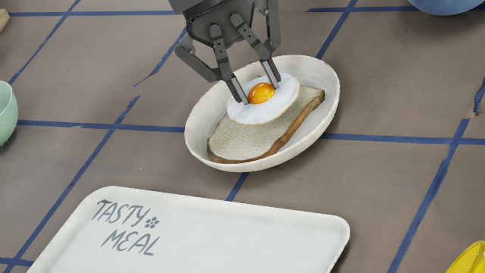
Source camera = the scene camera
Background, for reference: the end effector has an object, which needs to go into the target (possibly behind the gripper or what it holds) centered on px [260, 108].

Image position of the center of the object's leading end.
[264, 100]

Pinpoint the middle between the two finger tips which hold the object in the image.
[258, 90]

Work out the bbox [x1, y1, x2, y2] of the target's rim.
[186, 57, 336, 164]

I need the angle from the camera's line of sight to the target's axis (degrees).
55 degrees

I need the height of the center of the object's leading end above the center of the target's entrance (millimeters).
13 mm

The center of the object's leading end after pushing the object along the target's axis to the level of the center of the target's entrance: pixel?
[268, 108]

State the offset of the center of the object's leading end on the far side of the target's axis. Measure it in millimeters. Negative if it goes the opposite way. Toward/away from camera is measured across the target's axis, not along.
-7

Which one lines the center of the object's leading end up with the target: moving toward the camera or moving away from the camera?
Away

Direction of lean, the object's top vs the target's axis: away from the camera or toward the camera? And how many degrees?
Away, 1 degree

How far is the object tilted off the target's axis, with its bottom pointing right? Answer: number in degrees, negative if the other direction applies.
1

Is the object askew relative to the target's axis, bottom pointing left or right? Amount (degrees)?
Right, 1 degree
